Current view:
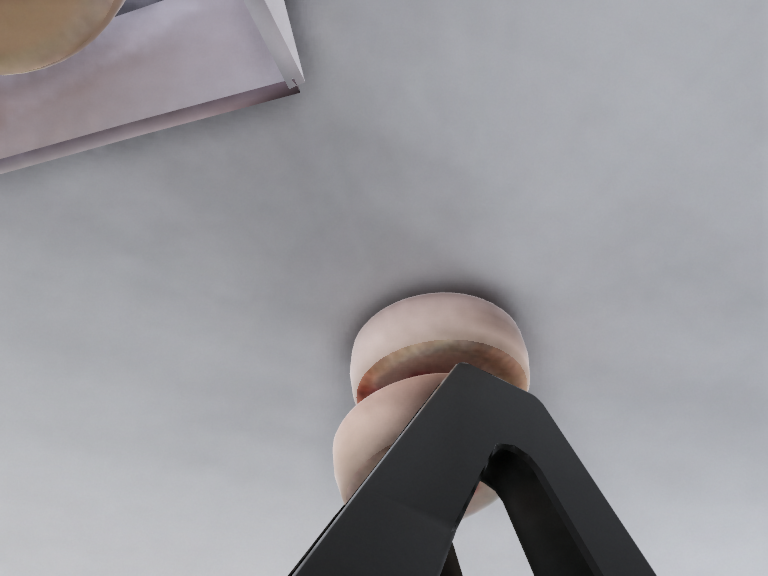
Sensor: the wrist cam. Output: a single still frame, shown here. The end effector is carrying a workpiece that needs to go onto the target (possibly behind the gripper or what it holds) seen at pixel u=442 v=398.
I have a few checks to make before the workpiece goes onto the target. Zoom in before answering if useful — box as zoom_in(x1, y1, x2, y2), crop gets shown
zoom_in(230, 200, 590, 560)
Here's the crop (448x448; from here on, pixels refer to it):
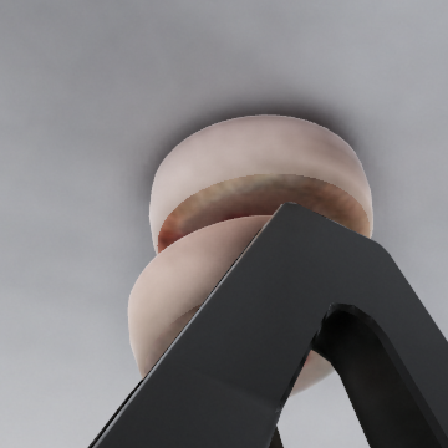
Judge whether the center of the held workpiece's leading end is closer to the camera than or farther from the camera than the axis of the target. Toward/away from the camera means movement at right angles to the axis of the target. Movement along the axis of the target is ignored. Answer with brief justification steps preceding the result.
Leading end at [235, 282], target at [264, 246]
Gap along the axis ≈ 3.0 mm
Pushed straight on, it lands at [233, 261]
Its miss has a component of 11.7 px farther from the camera
Scale that way ≈ 4.93 px/mm
Offset = 11.7 / 4.93 = 2.4 mm
Answer: farther
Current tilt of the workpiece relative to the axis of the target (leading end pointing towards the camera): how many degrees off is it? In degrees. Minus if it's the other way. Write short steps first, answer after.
Leading end at [235, 282]
10 mm back along its center line: [257, 355]
If it were straight, that would be at [242, 358]
The difference has a component of 0.8 px closer to the camera
At about 4.62 px/mm, that's 0.8 / 4.62 = 0.2 mm
Its rear end leans asin(0.2 / 10) = 1° that way, so its leading end points farther from the camera
Answer: -1
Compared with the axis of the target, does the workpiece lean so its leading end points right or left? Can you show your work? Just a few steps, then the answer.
Leading end at [235, 282]
10 mm back along its center line: [257, 355]
If it were straight, that would be at [242, 358]
The difference has a component of 15.6 px right
At about 9.08 px/mm, that's 15.6 / 9.08 = 1.7 mm
Its rear end leans asin(1.7 / 10) = 10° that way, so its leading end points left
Answer: left
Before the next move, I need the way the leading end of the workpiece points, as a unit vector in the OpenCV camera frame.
[-0.21, -0.68, 0.70]
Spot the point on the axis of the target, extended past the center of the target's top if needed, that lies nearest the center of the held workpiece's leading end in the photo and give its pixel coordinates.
[266, 267]
